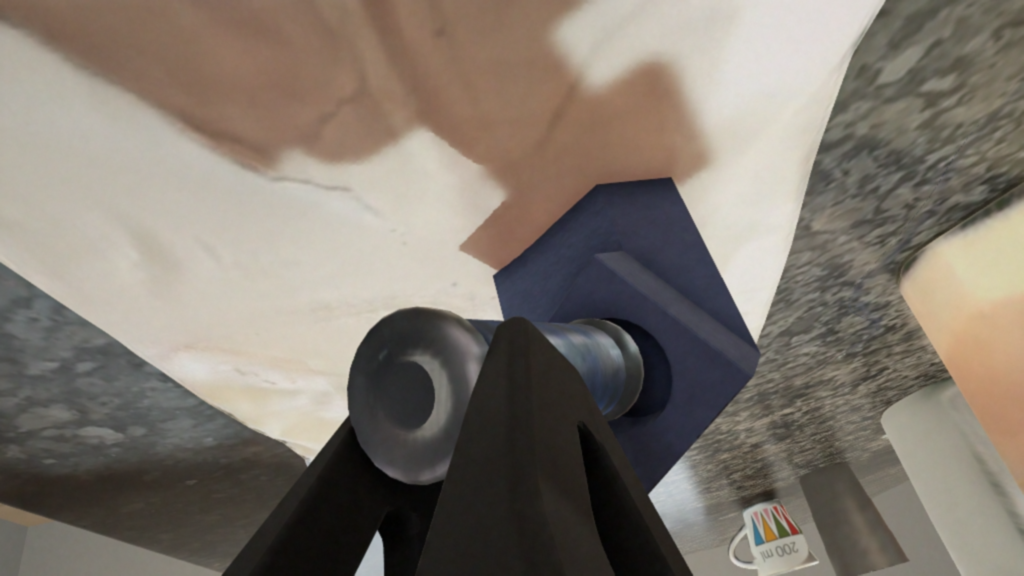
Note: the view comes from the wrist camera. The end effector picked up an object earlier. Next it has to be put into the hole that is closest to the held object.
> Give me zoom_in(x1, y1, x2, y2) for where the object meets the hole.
zoom_in(340, 86, 830, 576)
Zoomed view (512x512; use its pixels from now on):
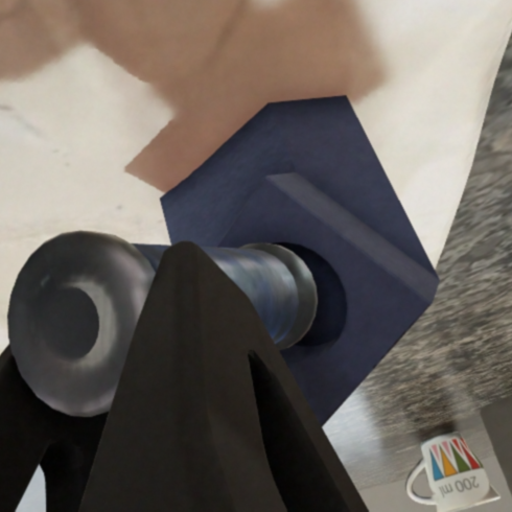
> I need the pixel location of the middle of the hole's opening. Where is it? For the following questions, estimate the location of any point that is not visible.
(284, 303)
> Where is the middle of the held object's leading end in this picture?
(266, 296)
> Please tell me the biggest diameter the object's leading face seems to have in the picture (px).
108
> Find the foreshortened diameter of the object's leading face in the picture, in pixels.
99
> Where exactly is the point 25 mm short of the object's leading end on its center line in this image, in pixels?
(207, 304)
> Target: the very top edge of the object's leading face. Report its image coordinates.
(270, 243)
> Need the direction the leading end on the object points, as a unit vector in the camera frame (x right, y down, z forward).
[0.49, 0.07, 0.87]
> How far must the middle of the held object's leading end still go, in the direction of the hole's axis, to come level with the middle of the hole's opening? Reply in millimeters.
4.8 mm
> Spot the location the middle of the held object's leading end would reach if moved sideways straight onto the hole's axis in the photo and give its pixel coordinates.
(277, 308)
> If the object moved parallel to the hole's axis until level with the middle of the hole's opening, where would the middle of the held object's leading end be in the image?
(274, 291)
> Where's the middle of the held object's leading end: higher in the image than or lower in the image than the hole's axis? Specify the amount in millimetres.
2.0 mm higher
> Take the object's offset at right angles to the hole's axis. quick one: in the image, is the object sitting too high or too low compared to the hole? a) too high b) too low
a
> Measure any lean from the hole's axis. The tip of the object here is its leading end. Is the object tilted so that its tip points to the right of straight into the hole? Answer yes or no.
yes
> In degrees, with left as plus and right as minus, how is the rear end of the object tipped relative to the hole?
+4°
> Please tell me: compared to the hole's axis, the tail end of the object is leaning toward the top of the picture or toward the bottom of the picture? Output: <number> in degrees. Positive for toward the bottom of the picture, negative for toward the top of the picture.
-9
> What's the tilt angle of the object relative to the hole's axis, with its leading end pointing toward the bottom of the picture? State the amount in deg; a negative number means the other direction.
9
